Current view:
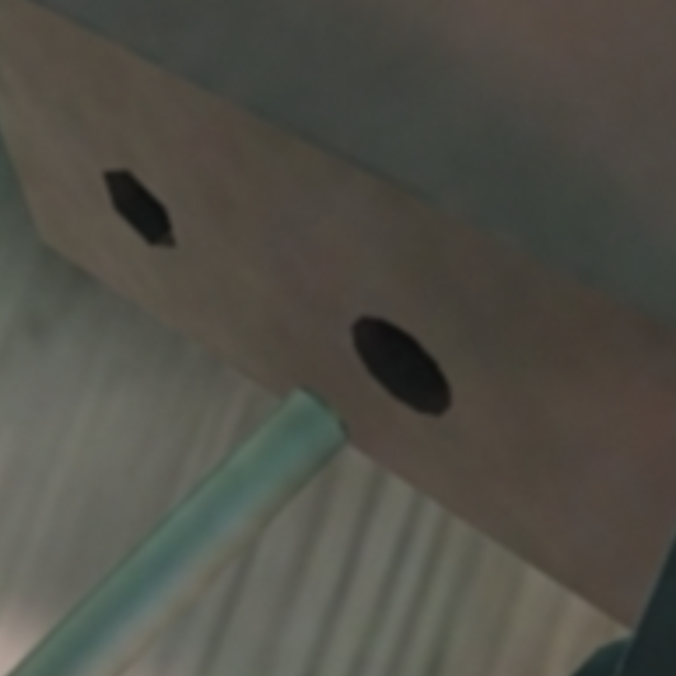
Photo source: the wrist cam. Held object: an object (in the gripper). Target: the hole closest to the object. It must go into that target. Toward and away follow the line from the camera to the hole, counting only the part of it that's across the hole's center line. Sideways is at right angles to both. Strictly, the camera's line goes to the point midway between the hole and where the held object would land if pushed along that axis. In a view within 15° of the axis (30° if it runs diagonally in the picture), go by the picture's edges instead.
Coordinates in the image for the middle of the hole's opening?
(400, 366)
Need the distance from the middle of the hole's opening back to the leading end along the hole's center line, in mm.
8
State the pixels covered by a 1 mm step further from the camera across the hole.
5.1
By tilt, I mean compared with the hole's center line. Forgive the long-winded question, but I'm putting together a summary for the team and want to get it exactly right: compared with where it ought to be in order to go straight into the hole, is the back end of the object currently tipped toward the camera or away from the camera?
Away
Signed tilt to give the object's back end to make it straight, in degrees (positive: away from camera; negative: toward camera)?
-12.7°
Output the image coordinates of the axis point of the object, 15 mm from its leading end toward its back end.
(194, 544)
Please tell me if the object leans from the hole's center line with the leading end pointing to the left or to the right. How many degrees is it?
0.4° right
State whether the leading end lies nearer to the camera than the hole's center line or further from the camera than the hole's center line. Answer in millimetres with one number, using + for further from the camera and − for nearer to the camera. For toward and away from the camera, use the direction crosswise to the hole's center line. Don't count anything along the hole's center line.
0
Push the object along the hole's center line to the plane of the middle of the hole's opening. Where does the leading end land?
(385, 349)
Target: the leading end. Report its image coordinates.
(327, 409)
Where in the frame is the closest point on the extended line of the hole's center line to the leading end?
(342, 427)
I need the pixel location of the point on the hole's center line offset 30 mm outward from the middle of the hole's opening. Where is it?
(147, 630)
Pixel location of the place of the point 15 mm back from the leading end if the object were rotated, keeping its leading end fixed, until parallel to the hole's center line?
(199, 540)
